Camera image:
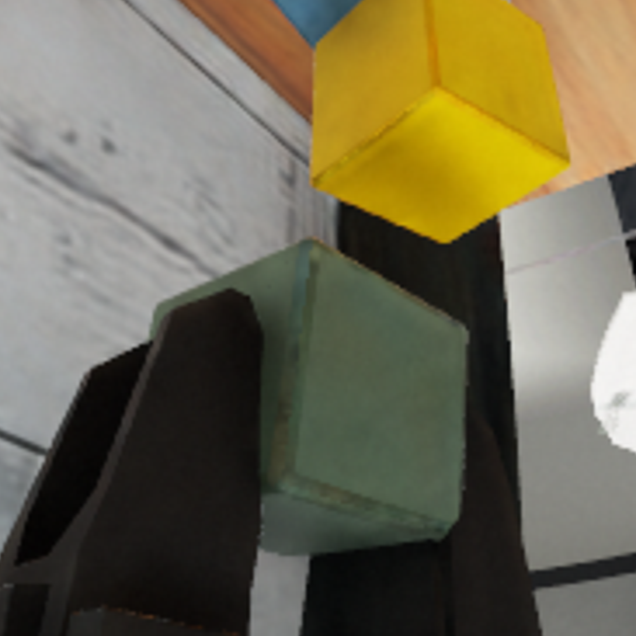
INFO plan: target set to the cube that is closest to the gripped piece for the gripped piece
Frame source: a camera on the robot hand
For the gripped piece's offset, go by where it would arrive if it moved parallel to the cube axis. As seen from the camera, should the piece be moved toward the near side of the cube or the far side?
far

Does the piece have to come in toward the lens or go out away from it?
out

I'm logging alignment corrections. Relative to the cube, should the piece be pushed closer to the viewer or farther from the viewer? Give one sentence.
It should be pushed farther from the viewer.

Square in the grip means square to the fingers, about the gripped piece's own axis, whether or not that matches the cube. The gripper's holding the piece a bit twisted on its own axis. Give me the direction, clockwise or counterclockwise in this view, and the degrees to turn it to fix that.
Counterclockwise, 6°

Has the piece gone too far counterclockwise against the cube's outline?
No

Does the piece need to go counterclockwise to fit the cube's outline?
Yes

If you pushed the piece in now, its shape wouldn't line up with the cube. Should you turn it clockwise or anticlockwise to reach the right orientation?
Turn it anticlockwise.

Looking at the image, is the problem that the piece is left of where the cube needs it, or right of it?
It's left of it.

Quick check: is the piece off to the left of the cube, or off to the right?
It's off to the left.

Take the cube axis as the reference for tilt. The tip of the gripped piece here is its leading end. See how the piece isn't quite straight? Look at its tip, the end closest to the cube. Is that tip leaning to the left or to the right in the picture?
Right

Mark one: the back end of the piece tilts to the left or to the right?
left
